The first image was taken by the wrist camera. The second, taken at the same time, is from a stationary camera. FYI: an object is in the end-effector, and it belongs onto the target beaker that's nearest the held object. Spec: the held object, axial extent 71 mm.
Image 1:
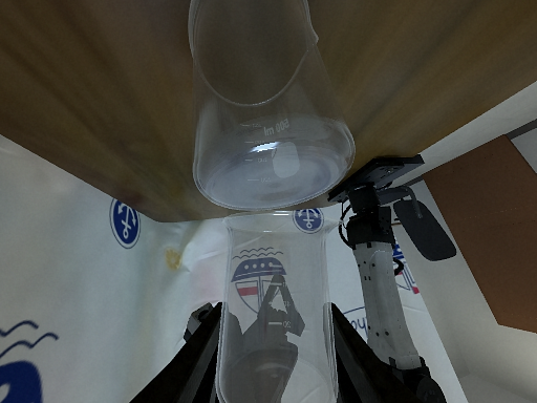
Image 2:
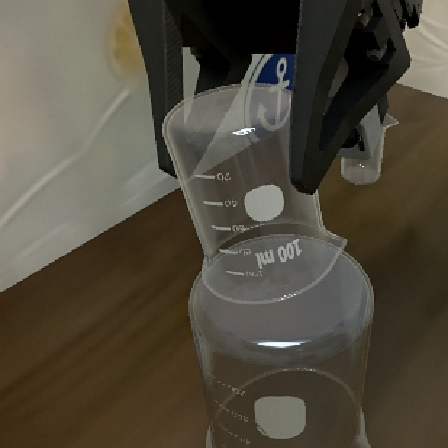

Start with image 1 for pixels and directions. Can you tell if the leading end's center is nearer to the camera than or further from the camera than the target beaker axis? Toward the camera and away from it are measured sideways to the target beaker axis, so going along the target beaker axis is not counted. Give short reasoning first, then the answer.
Image 1: leading end at (280, 223), target beaker at (276, 190)
Image 2: leading end at (275, 258), target beaker at (283, 283)
Let g be the gap along the axis, d the offset away from image 1's camera, and s the offset to the right in image 1
s ≈ -1.7 mm
In image 1 it looks 18.2 mm out along the axis: 0.93 g + 0.38 d = 18.2
In image 2 it looks 10.9 mm out along the axis: 0.74 g - 0.63 d - 0.25 s = 10.9
Solving: g = 17.8 mm, d = 4.3 mm
Answer: Further
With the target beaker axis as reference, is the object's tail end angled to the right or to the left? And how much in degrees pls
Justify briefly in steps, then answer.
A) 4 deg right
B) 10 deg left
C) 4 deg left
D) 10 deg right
Leading end at (280, 223)
50 mm back along its center line: (280, 330)
If it were straight, that would be at (299, 329)
The difference has a component of 18.7 px to the left
At about 2.16 px/mm, that's 18.7 / 2.16 = 8.7 mm
Its tail end leans asin(8.7 / 50) = 10° that way, so its leading end points to the right
Answer: B
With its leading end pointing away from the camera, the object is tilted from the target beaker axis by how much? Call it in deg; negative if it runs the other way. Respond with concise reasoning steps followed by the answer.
Leading end at (280, 223)
50 mm back along its center line: (280, 330)
If it were straight, that would be at (299, 329)
The difference has a component of 0.0 px further from the camera
At about 0.88 px/mm, that's 0.0 / 0.88 = 0.0 mm
Its tail end leans asin(0.0 / 50) = 0° that way
Answer: 0
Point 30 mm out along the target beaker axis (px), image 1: (287, 244)
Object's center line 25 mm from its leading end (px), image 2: (263, 210)
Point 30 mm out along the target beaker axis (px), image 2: (281, 232)
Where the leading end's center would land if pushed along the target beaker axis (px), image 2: (276, 288)
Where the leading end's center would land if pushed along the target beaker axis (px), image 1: (274, 193)
